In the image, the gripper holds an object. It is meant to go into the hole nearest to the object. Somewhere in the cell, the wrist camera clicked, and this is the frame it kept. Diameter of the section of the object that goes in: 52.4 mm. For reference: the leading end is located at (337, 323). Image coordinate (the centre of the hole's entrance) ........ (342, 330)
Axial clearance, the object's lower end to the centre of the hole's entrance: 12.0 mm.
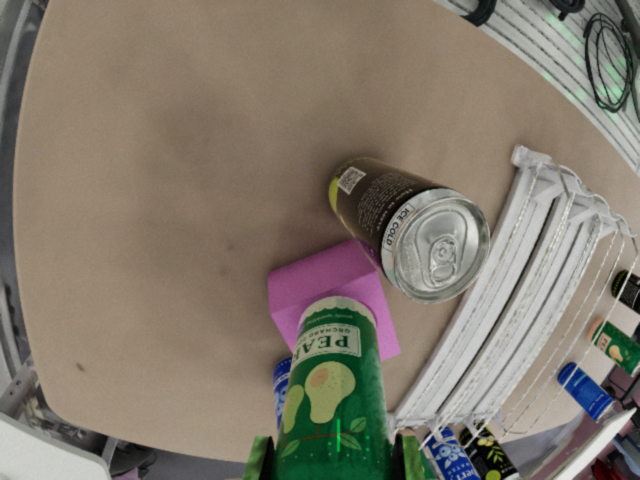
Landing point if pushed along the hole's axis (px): (333, 313)
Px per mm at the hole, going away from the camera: 1.0
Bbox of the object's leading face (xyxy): [303, 295, 371, 348]
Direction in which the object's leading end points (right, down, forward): [0.06, -0.40, 0.92]
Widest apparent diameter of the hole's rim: 73 px
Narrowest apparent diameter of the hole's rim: 55 px
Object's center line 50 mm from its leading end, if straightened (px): (356, 372)
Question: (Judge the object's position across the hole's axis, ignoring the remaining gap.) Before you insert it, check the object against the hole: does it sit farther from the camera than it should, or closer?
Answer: Closer
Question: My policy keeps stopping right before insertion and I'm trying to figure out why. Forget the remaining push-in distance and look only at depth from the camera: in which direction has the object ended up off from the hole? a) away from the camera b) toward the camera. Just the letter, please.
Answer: b
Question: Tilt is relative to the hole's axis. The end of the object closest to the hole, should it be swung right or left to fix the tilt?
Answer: It should be swung left.
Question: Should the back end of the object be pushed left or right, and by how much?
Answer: Right, 14°
